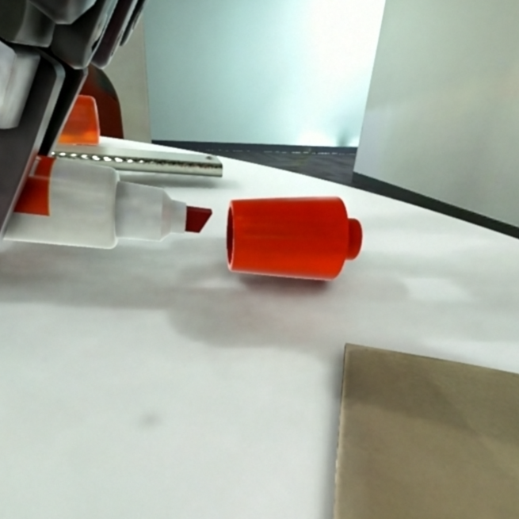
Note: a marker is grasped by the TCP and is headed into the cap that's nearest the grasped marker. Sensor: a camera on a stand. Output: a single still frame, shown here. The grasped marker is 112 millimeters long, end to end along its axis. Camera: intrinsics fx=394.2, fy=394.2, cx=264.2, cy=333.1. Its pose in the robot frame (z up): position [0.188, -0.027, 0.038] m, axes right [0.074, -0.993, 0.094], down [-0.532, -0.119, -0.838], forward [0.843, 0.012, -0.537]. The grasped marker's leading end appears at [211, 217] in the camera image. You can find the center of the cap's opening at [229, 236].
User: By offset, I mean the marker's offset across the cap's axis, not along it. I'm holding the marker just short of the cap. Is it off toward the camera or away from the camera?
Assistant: It's off away from the camera.
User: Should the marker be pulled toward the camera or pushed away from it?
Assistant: pulled
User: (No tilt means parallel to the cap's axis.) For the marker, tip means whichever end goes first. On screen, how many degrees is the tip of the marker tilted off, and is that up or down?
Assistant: 5°, down
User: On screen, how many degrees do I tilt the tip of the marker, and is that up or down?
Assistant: 5°, up
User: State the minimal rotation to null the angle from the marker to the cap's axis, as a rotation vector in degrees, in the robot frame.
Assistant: [-5, -1, -1]
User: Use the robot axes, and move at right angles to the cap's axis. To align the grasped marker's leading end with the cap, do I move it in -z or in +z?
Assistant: -z
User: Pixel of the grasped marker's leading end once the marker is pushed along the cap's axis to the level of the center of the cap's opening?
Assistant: [226, 218]
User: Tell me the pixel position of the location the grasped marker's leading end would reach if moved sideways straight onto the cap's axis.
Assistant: [213, 235]
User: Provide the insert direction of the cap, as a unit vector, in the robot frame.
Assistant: [0.25, -0.97, 0.00]
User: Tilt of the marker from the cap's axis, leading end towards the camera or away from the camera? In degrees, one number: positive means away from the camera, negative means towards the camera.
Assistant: 3
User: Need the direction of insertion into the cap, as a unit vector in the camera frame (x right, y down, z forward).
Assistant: [0.98, -0.02, 0.20]
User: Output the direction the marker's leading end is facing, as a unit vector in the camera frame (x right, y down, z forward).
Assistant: [0.96, 0.05, 0.27]
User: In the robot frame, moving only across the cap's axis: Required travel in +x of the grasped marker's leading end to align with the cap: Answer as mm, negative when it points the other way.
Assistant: -6.8
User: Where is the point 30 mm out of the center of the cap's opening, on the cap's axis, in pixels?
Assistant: [78, 231]
